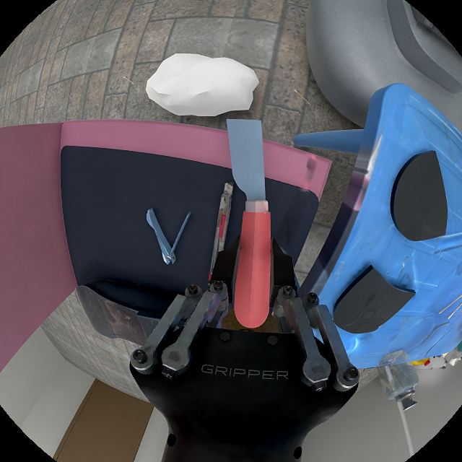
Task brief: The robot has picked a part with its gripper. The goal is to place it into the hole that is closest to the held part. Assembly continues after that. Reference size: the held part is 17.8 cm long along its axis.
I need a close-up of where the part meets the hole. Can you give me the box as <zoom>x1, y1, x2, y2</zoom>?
<zoom>180, 180, 360, 360</zoom>
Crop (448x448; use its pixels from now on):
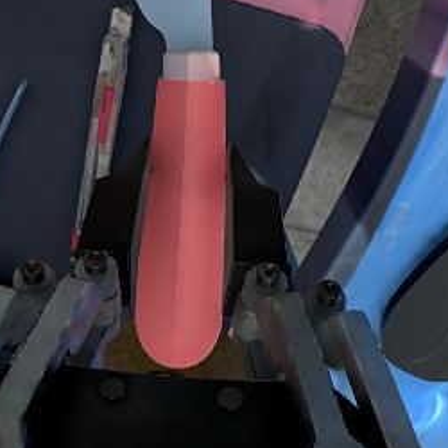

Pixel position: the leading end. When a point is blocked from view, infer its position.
[175, 358]

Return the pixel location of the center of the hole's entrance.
[175, 378]

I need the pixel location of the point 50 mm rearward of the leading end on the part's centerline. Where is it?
[181, 241]

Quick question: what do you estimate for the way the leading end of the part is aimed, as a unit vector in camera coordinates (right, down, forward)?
[0.01, 0.98, 0.20]

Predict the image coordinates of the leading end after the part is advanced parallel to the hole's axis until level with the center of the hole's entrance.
[168, 382]

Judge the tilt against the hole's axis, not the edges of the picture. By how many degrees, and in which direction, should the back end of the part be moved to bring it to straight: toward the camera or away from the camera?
10°, toward the camera

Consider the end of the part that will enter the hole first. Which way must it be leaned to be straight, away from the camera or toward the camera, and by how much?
Away from the camera, 10°

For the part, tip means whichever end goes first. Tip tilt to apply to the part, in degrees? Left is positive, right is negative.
+10°
